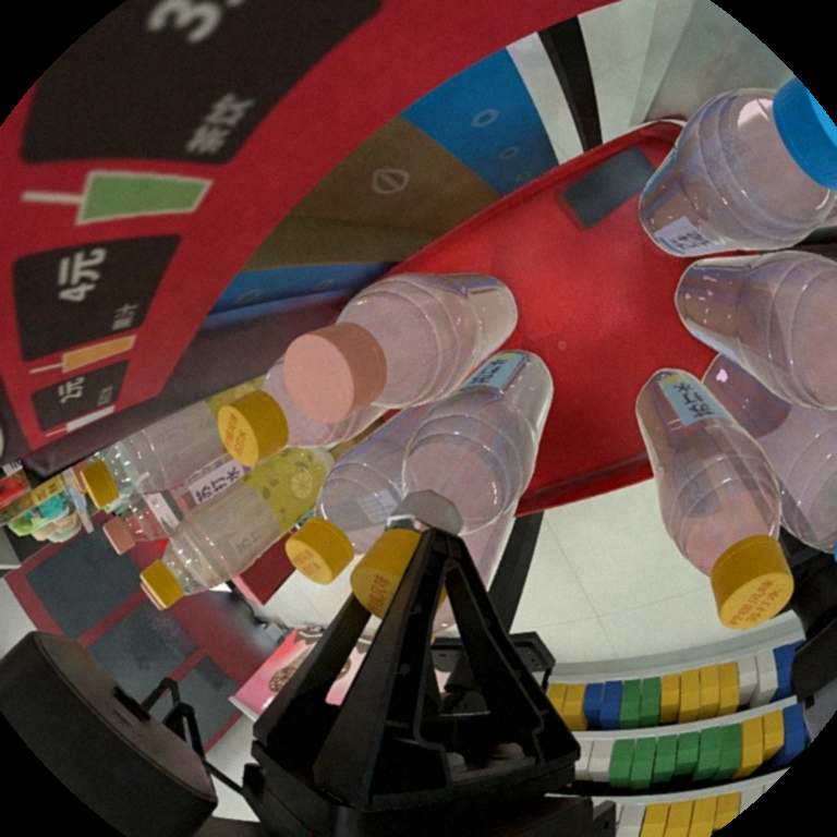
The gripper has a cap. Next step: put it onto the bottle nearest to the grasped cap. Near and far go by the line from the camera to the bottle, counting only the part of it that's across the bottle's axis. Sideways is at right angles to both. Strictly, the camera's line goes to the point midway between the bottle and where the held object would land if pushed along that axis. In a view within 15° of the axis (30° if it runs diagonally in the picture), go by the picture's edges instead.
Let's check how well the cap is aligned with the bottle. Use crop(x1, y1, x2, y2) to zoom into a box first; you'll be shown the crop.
crop(340, 480, 480, 620)
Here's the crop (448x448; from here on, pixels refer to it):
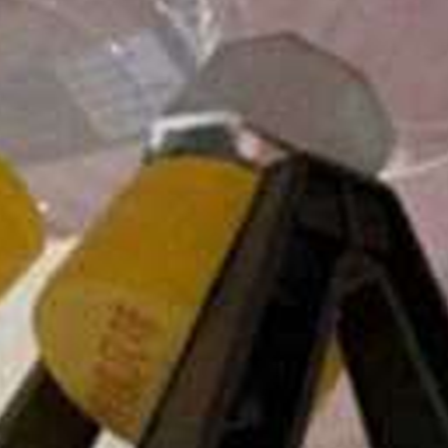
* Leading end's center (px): [239, 269]
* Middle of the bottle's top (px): [239, 200]
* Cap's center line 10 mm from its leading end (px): [196, 330]
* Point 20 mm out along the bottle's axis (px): [150, 324]
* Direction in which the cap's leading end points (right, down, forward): [0.44, -0.36, 0.82]
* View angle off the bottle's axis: 50.5°

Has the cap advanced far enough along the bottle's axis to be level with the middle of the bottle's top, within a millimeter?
No
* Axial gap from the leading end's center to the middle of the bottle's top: 5.4 mm
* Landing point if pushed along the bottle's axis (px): [260, 237]

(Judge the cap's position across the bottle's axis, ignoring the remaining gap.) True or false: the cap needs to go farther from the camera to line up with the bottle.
False

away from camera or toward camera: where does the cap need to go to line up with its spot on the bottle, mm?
toward camera, 3.4 mm

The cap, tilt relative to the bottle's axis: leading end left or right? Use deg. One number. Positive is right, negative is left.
+1.0
